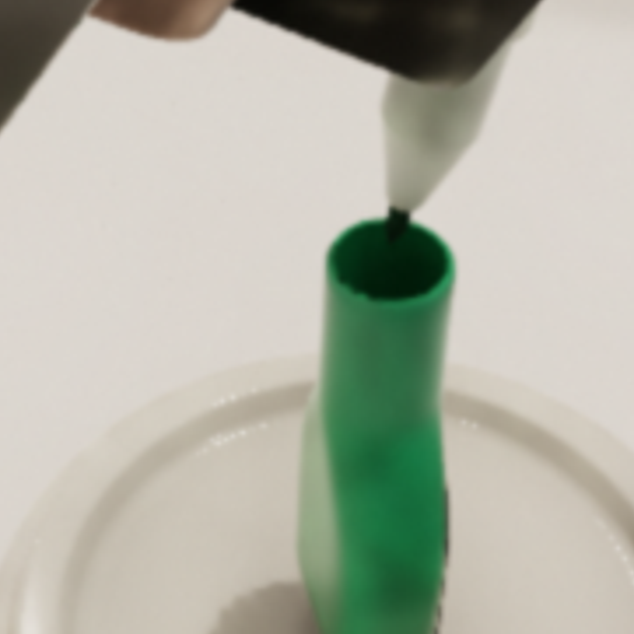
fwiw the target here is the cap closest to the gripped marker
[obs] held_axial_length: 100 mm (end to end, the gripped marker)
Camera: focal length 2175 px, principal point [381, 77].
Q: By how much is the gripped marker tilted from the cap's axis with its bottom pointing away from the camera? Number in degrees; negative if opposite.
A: -1

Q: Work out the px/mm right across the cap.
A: 12.3

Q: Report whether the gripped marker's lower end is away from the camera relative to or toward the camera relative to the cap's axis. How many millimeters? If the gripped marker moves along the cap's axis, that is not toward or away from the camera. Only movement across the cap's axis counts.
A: Away, 0.2 mm

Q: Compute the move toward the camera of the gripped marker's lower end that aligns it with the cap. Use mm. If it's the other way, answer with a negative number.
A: +0.2

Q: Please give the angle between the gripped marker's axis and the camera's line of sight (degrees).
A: 49°

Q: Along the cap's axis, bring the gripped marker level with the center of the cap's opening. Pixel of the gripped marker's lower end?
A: [388, 257]

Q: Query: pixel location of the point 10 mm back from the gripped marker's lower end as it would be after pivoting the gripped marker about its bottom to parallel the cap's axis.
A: [397, 151]

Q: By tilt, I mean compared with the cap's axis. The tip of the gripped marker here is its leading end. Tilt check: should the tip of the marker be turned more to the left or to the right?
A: right

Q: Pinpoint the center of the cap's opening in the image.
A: [391, 260]

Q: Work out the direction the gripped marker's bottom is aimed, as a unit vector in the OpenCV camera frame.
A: [-0.23, 0.77, 0.60]

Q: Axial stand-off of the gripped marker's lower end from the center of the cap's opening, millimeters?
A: 1.4 mm

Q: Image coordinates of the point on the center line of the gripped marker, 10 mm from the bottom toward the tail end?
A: [419, 153]

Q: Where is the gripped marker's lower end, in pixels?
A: [389, 244]
